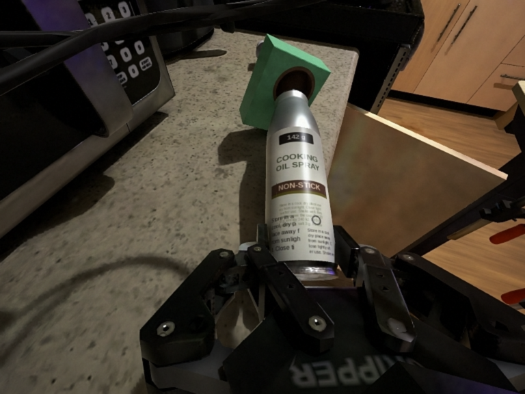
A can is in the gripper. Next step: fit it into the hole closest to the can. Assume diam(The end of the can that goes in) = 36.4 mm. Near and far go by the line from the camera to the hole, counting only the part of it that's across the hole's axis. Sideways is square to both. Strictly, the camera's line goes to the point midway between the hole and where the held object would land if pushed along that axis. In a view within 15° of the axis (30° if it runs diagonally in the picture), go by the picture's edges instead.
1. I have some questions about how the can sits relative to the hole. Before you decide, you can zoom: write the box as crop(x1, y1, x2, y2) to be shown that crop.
crop(180, 40, 370, 230)
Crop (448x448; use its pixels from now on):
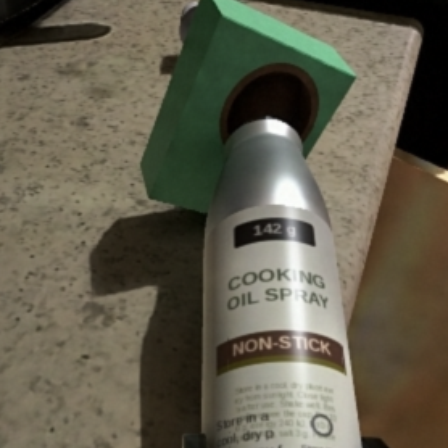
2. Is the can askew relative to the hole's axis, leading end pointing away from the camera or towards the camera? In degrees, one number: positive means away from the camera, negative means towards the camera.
-1
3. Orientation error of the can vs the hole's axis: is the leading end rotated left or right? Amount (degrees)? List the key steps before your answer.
Leading end at [261, 139]
50 mm back along its center line: [266, 220]
If it were straight, that would be at [294, 203]
The difference has a component of 33.2 px left
At about 2.5 px/mm, that's 33.2 / 2.5 = 13.3 mm
Its tail end leans asin(13.3 / 50) = 15° that way, so its leading end points right
Answer: 15 degrees right
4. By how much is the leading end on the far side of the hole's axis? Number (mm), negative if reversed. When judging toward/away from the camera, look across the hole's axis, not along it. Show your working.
Leading end at [261, 139], hole at [269, 118]
Gap along the axis ≈ 4.2 mm
Pushed straight in, it lands at [258, 134]
Its miss has a component of 7.0 px away from the camera
Scale that way ≈ 1.88 px/mm
Offset = 7.0 / 1.88 = 3.7 mm
Answer: 3.7
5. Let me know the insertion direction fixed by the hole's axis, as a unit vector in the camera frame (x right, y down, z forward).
[-0.20, -0.80, 0.57]
